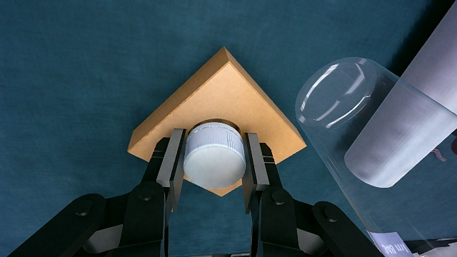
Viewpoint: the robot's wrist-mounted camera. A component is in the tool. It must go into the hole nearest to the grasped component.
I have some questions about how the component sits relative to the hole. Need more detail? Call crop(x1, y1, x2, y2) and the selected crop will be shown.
crop(150, 80, 260, 190)
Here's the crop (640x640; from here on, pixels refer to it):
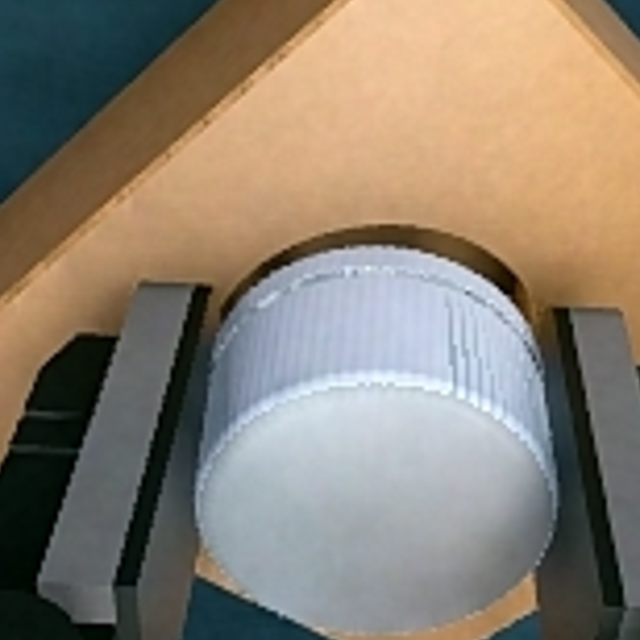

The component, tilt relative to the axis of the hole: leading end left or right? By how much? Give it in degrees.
6° right

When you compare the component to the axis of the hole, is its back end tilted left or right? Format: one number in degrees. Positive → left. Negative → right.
6

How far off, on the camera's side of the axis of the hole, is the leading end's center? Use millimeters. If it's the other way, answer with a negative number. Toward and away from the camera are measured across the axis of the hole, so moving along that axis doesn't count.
2

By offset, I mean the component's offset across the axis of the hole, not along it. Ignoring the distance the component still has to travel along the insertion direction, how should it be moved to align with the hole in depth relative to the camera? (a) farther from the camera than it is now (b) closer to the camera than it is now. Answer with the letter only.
a

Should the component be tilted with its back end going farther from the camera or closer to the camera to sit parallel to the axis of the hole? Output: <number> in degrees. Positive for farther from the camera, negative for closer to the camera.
8
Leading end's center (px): (377, 383)
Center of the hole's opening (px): (376, 354)
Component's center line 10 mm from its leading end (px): (374, 453)
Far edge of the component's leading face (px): (391, 502)
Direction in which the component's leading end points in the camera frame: [-0.03, -0.56, 0.83]
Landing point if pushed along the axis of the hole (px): (371, 338)
